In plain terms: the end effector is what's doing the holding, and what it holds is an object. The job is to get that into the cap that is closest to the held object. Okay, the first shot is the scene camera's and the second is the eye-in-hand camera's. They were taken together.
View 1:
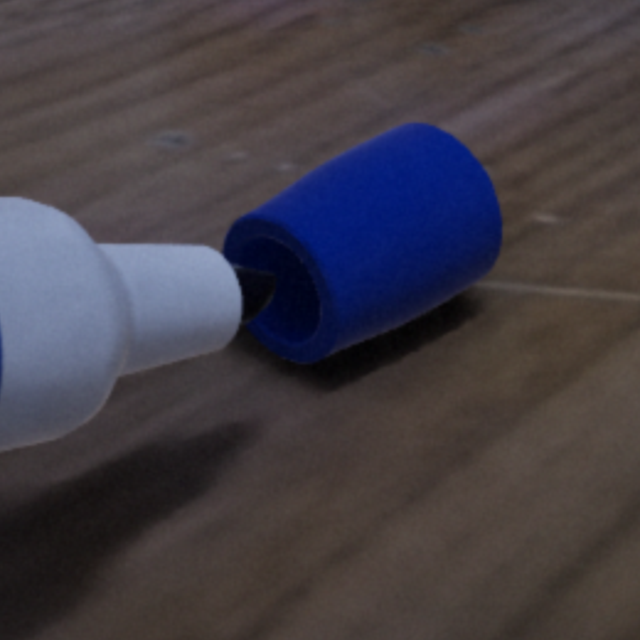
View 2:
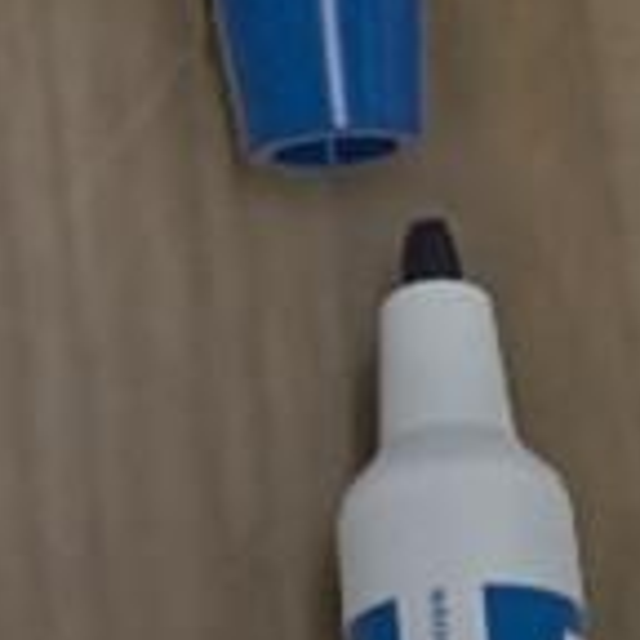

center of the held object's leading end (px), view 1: [272, 295]
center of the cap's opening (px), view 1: [277, 291]
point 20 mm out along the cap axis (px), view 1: [114, 378]
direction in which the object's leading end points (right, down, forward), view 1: [0.55, -0.19, 0.81]
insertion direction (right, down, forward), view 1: [0.59, -0.46, 0.66]
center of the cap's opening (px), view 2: [335, 151]
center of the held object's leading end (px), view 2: [419, 213]
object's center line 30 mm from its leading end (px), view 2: [450, 555]
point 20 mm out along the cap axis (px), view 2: [358, 387]
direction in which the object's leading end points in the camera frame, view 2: [-0.06, -0.91, 0.41]
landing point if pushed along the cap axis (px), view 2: [411, 129]
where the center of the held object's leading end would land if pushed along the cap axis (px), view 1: [326, 266]
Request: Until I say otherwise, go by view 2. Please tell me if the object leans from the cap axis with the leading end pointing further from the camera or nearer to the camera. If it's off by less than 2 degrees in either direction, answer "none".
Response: further
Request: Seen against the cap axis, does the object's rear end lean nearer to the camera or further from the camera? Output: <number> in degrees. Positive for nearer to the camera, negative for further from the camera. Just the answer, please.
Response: +18
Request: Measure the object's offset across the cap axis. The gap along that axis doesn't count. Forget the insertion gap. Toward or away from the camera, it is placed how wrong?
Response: Too much toward the camera
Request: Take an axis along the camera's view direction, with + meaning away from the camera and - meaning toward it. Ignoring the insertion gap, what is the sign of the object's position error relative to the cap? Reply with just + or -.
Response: -
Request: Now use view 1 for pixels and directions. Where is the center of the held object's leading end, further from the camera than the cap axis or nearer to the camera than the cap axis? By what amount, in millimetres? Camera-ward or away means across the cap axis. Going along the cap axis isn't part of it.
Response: nearer, 8.3 mm
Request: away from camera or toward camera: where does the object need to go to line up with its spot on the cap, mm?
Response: away from camera, 8.3 mm
